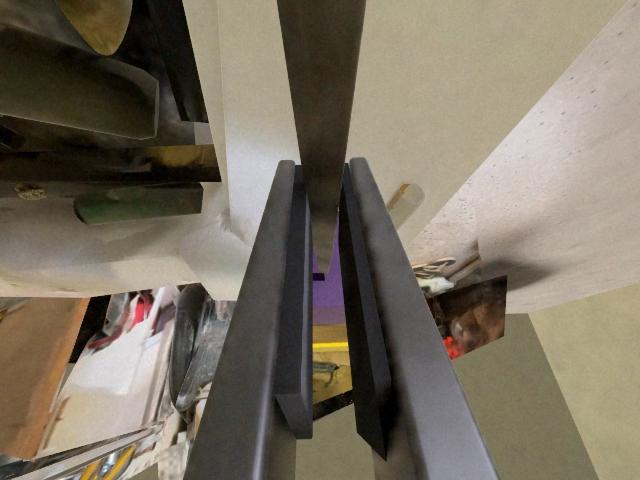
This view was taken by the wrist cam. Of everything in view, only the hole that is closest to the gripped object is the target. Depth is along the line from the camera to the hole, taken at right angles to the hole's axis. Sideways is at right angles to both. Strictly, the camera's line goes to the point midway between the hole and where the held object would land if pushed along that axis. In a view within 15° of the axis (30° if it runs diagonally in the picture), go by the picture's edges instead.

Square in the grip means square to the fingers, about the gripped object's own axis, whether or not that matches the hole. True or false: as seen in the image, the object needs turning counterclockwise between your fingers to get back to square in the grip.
True
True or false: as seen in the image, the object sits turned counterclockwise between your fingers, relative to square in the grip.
False
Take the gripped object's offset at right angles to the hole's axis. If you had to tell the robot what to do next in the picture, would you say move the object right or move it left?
I'd say move it left.
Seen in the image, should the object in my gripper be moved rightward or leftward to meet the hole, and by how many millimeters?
Leftward, 2 mm
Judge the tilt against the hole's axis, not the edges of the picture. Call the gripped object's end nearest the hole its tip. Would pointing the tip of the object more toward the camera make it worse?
No
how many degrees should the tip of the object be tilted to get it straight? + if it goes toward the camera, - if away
+17°
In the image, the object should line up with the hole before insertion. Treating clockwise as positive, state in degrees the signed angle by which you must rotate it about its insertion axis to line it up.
-11°
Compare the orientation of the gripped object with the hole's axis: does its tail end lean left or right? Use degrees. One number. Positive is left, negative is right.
+5
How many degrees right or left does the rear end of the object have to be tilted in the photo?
5° right.
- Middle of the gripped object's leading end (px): (323, 271)
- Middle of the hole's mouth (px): (317, 276)
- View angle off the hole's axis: 24°
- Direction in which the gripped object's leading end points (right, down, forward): [0.01, 0.28, 0.96]
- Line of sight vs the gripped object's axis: 9°
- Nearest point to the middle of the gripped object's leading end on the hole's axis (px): (320, 270)
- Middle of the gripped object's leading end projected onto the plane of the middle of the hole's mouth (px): (320, 277)
